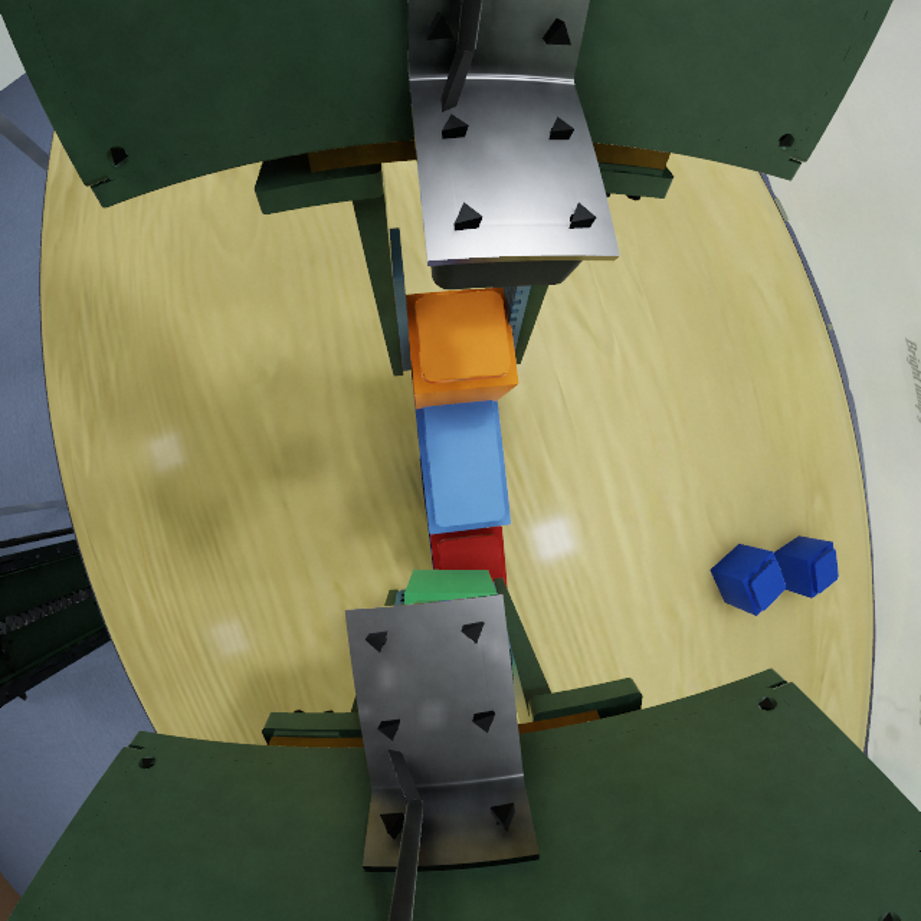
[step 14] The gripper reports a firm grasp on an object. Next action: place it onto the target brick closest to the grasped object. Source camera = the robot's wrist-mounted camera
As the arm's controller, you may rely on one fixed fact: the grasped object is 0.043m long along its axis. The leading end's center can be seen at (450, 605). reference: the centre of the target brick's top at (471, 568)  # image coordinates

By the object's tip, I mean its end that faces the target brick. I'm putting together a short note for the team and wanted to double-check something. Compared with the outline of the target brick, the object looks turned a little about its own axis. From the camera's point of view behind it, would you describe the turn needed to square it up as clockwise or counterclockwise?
Counterclockwise
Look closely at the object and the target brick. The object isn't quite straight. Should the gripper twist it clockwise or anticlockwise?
anticlockwise
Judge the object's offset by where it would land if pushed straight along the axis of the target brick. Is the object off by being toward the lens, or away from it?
Away from the lens, 11.7 mm.
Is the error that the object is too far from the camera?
Yes
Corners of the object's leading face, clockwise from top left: (413, 569), (488, 569), (486, 639), (413, 639)
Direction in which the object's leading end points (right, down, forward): [-0.02, 0.02, 1.00]
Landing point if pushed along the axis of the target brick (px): (449, 603)
